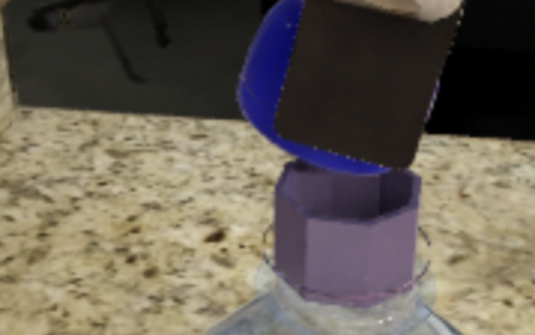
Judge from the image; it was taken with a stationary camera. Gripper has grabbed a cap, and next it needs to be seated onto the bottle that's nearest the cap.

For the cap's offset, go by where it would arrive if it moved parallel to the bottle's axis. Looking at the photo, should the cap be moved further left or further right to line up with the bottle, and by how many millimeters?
Further right, 5 mm
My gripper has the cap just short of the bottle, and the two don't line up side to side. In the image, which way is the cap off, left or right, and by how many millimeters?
Left, 5 mm
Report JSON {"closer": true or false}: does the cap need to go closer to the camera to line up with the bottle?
{"closer": true}
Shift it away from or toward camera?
Toward
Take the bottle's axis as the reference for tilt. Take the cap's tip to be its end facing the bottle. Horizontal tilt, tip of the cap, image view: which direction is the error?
Left
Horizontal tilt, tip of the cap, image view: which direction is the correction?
Right
